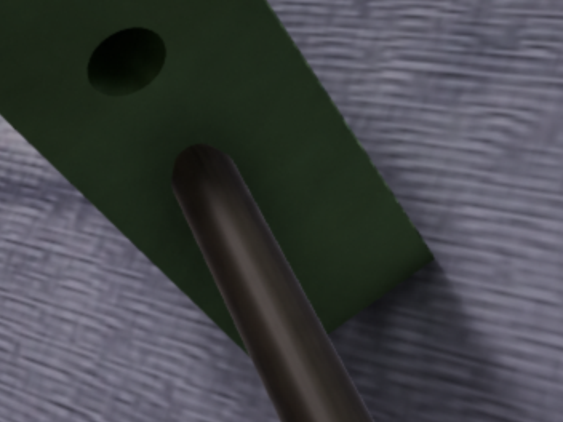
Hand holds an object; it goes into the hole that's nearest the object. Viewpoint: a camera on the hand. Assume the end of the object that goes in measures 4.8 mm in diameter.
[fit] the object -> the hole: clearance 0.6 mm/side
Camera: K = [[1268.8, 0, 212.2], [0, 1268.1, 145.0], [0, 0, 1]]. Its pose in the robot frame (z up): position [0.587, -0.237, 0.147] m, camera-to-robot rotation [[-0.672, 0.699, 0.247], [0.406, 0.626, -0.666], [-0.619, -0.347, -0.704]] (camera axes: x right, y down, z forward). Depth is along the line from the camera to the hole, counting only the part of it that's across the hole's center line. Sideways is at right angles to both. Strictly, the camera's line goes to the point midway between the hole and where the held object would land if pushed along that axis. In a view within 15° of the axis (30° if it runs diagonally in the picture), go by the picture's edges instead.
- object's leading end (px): [195, 161]
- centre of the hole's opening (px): [127, 62]
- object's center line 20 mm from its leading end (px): [311, 391]
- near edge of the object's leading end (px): [183, 141]
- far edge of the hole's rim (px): [143, 88]
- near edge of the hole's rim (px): [110, 35]
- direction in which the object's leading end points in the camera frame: [-0.34, -0.64, 0.69]
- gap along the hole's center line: 9.1 mm
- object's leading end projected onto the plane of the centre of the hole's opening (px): [145, 81]
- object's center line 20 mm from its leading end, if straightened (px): [335, 383]
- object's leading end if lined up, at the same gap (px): [176, 142]
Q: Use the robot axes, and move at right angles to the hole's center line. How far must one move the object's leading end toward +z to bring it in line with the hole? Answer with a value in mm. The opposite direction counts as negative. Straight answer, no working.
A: +2.5
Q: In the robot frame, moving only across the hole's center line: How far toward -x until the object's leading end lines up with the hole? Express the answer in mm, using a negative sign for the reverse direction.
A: +0.5
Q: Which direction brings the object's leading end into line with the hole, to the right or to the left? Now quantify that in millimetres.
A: left, 0.4 mm
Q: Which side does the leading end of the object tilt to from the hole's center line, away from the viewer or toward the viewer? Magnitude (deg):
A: away, 2°
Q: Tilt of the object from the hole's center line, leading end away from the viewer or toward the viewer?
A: away
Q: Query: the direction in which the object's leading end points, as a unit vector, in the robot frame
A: [-0.05, -1.00, -0.05]
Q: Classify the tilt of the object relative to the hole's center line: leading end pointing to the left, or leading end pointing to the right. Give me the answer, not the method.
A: right
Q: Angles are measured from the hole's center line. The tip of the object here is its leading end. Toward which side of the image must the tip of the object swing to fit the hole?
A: Left
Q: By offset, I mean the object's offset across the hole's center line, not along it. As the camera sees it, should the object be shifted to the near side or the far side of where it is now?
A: the near side
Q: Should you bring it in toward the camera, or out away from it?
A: In toward the camera
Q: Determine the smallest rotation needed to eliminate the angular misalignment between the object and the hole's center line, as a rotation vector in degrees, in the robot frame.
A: [-3, 0, 3]
